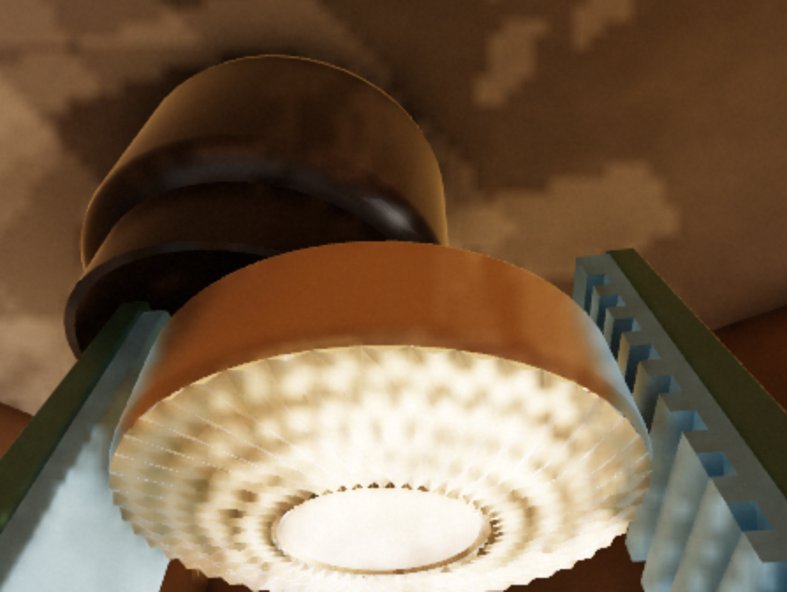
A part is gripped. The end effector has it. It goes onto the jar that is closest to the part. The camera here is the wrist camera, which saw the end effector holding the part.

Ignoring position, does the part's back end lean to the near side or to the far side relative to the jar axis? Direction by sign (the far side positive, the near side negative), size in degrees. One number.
-5

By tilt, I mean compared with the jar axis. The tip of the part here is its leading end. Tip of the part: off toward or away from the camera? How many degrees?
Away, 5°

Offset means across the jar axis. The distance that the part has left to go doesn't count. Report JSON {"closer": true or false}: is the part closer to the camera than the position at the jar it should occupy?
{"closer": true}

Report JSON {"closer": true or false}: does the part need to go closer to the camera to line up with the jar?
{"closer": false}

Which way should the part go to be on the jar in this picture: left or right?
left

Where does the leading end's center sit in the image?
(379,415)

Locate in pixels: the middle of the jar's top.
(250,370)

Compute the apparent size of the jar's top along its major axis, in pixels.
365

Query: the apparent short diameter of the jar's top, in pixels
198

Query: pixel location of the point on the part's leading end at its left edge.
(147,394)

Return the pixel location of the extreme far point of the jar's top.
(251,448)

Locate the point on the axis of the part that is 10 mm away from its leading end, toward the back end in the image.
(380,498)

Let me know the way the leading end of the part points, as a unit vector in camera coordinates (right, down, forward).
[0.00, -0.63, 0.77]

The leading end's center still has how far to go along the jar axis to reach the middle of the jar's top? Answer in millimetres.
6 mm

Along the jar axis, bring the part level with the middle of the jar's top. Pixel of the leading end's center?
(381,373)

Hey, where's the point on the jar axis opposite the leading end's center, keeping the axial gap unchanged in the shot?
(239,411)
